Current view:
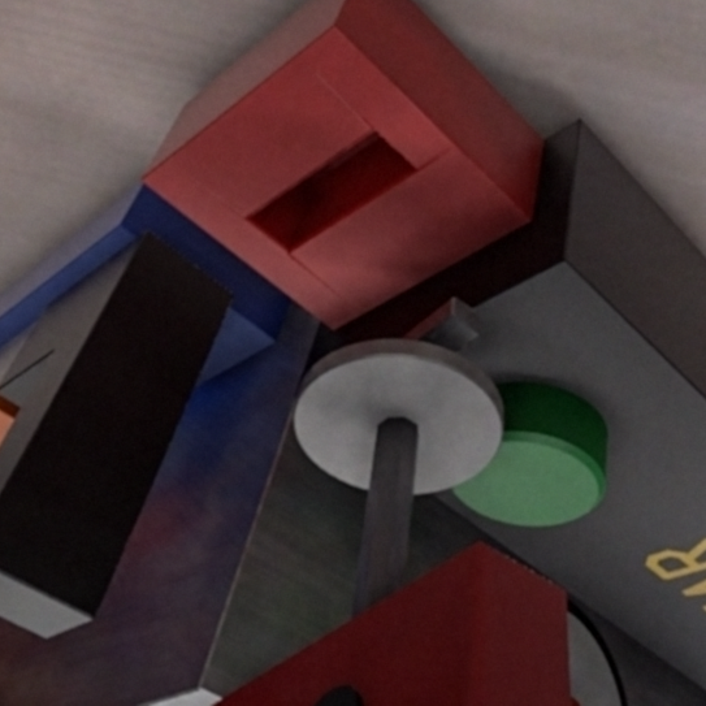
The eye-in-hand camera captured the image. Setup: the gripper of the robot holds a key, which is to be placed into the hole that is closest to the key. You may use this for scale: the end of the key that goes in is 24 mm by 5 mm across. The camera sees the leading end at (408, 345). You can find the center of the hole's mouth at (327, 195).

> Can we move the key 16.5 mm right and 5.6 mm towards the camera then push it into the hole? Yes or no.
No. That move goes the wrong way. Swing the key's back end 5 degrees left and 7 degrees away from the camera, pivoting on its leading end. Twist it 6 degrees clockwise, as seen from its back end. Shift the key 16.5 mm left and 5.6 mm towards the camera. Then guide it straight in.

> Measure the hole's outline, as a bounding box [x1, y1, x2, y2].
[247, 131, 414, 251]

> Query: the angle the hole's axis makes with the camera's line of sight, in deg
43 degrees

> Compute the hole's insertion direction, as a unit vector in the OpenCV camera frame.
[0.12, -0.71, 0.69]

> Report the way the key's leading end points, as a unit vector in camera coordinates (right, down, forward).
[0.01, -0.65, 0.76]

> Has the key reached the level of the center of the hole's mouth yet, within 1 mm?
no

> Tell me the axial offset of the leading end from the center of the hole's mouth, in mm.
17.5 mm

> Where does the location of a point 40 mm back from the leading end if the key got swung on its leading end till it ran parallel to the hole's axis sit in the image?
(338, 626)

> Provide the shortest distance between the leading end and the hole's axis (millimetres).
17.5 mm
